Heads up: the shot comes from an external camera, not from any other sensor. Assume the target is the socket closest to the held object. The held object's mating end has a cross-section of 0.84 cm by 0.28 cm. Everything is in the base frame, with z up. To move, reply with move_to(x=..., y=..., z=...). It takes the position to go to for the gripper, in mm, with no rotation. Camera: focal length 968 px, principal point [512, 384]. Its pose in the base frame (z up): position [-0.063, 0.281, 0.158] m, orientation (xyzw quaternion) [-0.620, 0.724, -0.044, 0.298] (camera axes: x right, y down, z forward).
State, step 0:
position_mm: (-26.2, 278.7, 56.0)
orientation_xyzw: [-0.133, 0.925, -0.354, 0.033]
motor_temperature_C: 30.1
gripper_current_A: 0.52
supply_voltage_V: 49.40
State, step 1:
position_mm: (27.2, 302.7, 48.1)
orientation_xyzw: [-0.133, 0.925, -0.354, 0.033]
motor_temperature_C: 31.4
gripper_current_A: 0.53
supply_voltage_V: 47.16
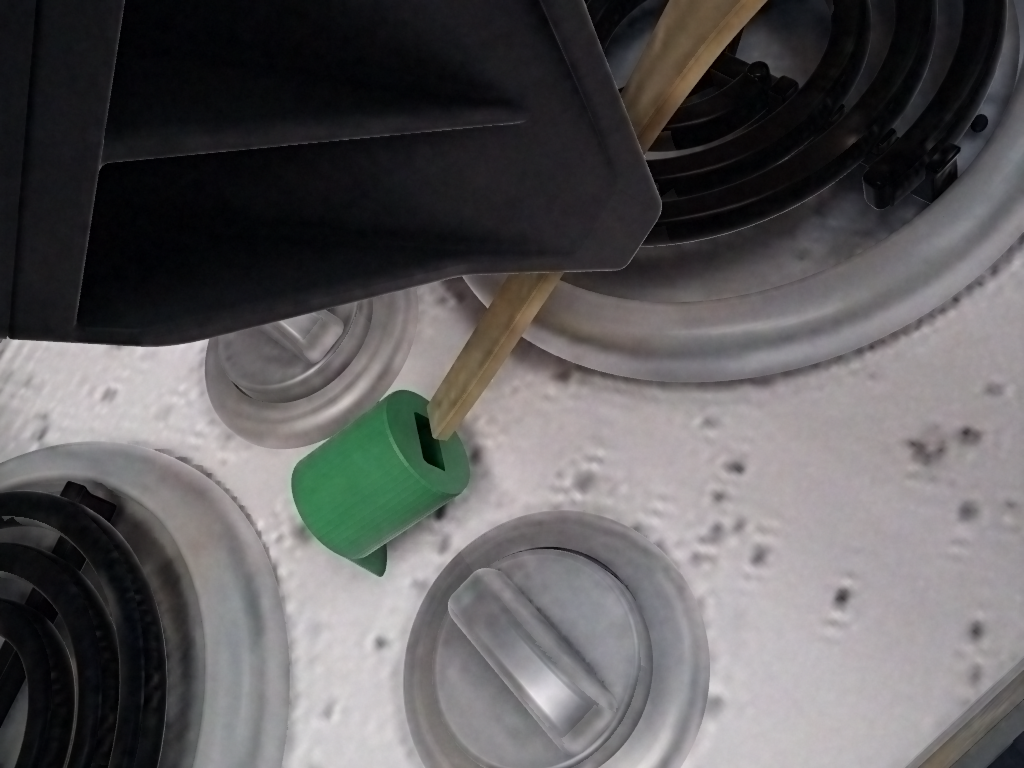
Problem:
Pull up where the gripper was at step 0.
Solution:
(-26.2, 278.7, 56.0)

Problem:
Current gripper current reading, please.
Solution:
0.53 A

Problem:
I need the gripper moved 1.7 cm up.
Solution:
move_to(x=27.2, y=302.7, z=65.1)
